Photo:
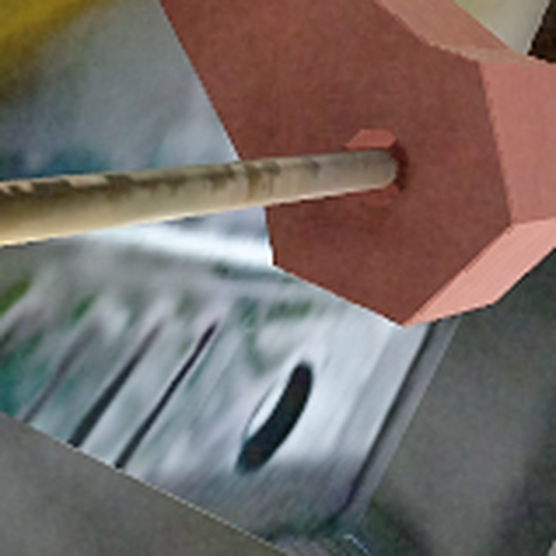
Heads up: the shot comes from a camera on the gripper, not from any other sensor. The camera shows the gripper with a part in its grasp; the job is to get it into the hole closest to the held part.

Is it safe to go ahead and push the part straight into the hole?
Yes. It's lined up and straight, so guide it straight in.
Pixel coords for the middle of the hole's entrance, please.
[373, 167]
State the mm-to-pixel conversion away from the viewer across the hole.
7.2
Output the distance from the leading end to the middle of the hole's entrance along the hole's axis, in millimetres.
0.5
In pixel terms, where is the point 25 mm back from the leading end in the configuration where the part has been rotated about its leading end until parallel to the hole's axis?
[287, 174]
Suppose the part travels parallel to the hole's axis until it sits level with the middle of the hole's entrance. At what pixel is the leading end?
[385, 167]
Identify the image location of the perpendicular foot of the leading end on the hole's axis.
[372, 167]
